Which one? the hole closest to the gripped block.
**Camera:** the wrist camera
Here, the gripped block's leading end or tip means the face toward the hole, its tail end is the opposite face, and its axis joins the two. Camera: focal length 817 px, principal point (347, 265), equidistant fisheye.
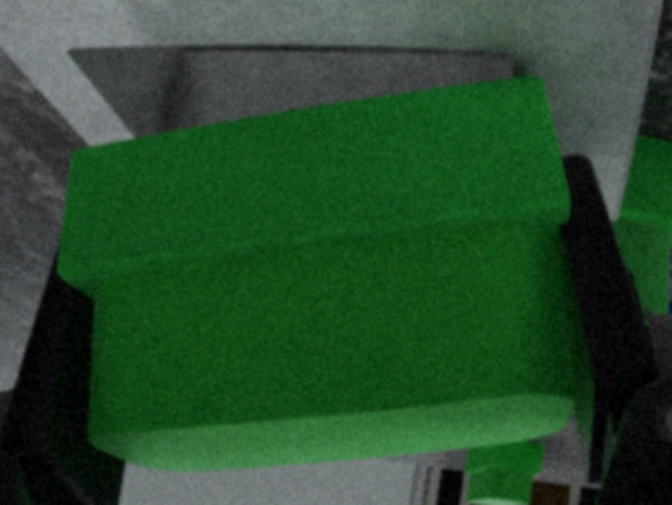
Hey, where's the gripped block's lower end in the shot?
(318, 170)
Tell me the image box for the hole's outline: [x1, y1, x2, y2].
[63, 48, 517, 176]
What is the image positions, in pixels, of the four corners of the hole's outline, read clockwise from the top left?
(63, 48), (512, 51), (517, 176), (149, 155)
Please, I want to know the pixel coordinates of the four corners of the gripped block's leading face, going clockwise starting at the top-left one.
(67, 150), (543, 73), (538, 192), (154, 245)
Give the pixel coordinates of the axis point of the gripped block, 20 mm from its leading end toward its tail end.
(325, 301)
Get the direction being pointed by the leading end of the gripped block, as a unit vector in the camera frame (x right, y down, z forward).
[-0.06, -0.91, 0.41]
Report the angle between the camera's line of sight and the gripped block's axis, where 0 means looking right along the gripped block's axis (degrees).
59
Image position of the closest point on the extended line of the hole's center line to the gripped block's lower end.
(282, 170)
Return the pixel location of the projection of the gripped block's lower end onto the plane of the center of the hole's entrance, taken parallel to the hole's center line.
(331, 109)
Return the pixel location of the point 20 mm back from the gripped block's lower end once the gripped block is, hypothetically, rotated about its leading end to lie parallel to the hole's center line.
(291, 302)
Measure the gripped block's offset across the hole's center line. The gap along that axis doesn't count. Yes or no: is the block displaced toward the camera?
Yes
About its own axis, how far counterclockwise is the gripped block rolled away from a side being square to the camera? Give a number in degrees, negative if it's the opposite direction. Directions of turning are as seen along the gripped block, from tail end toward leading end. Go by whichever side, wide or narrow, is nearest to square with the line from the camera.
+11
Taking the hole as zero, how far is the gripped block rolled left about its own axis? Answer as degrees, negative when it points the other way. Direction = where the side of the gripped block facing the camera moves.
-1
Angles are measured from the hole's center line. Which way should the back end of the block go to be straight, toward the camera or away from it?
Away from the camera, by 6°.
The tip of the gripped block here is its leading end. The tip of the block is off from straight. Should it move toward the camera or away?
toward
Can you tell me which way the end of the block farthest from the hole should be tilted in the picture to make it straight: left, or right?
Left
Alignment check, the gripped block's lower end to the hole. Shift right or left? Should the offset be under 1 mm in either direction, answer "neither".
left
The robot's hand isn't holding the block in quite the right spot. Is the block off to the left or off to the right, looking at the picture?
It's off to the right.
